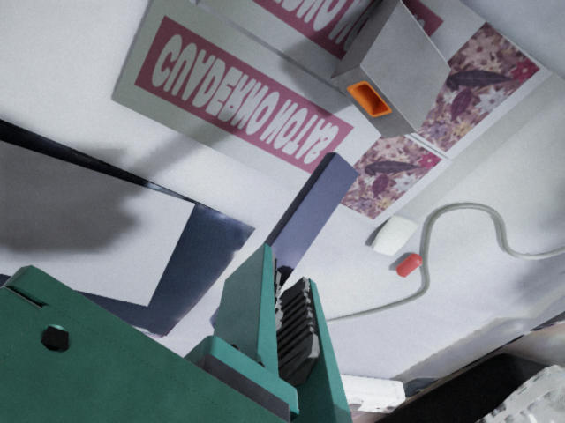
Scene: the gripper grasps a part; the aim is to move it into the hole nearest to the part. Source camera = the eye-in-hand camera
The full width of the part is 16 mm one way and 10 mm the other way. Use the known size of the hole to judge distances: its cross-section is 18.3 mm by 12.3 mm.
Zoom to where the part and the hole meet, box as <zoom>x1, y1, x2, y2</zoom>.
<zoom>230, 80, 470, 320</zoom>
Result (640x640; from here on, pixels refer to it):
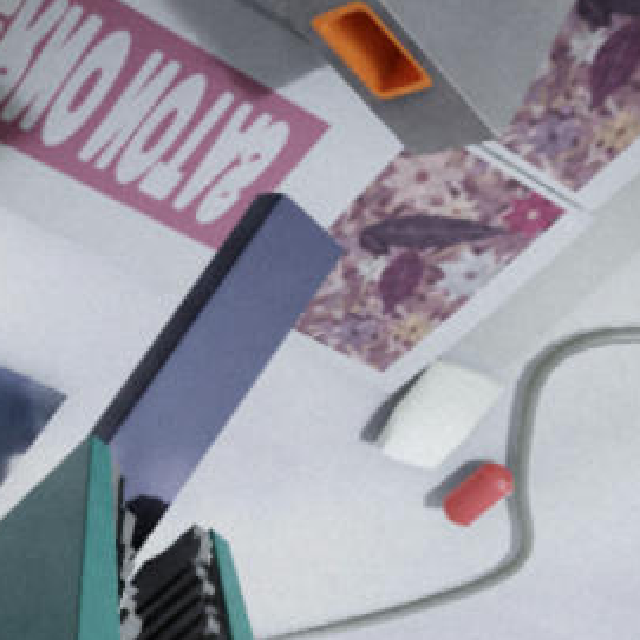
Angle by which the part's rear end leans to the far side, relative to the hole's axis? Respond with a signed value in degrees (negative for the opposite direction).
10
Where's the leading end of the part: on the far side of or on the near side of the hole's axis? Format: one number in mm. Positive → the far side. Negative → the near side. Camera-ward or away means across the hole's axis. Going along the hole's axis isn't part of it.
-1.9
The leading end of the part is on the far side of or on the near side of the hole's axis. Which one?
near side
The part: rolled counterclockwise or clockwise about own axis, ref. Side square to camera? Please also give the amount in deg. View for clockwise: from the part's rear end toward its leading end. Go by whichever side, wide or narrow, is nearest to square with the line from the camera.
25° clockwise
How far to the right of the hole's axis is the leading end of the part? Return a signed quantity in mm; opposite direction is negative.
4.5
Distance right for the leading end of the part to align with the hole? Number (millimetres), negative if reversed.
-4.5
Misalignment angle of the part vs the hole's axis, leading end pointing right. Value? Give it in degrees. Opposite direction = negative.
4
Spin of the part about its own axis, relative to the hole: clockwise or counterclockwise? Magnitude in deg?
3° counterclockwise
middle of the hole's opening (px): (371, 52)
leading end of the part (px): (302, 220)
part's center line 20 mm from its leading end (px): (236, 315)
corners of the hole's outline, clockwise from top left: (317, 25), (363, 7), (426, 79), (378, 93)
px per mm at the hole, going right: 5.5
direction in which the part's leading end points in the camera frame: [0.57, -0.81, 0.14]
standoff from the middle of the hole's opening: 37.2 mm
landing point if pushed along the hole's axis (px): (396, 59)
